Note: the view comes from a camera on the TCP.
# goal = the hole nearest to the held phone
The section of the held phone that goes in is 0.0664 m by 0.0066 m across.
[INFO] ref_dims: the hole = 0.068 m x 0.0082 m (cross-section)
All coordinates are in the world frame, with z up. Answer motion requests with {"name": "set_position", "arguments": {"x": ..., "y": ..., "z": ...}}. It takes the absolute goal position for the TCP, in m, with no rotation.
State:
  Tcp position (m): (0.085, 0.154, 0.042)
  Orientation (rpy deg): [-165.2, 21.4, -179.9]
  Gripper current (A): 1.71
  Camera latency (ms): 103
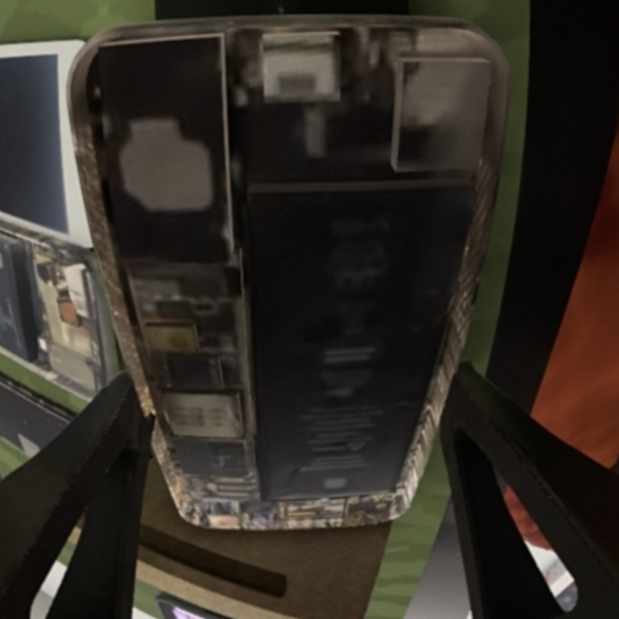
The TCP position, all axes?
(0.085, 0.154, 0.042)
